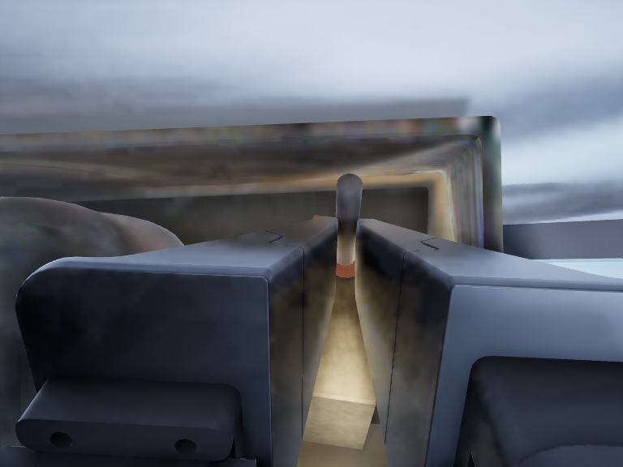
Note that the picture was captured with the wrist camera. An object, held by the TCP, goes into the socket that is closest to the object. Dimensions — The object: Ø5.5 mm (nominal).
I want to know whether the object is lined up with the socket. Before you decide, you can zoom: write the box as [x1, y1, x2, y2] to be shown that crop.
[300, 160, 430, 290]
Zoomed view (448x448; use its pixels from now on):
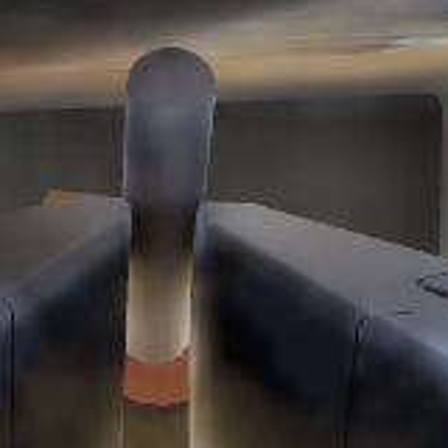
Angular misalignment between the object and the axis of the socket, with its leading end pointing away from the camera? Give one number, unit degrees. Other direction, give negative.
+3
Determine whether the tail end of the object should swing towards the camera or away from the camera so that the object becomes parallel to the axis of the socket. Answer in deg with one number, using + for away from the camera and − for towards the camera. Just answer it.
+3
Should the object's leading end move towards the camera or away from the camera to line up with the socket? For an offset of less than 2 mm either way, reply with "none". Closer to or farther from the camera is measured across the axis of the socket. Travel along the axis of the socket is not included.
none
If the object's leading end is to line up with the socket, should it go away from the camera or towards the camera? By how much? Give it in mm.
1 mm away
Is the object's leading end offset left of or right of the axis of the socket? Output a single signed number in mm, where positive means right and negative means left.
0
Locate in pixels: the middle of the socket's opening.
(158, 343)
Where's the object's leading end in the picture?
(153, 334)
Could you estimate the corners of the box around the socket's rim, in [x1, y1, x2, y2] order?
[86, 283, 229, 405]
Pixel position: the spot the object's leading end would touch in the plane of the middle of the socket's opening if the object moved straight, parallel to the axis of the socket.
(152, 349)
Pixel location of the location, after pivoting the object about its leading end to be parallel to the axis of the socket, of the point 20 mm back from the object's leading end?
(168, 180)
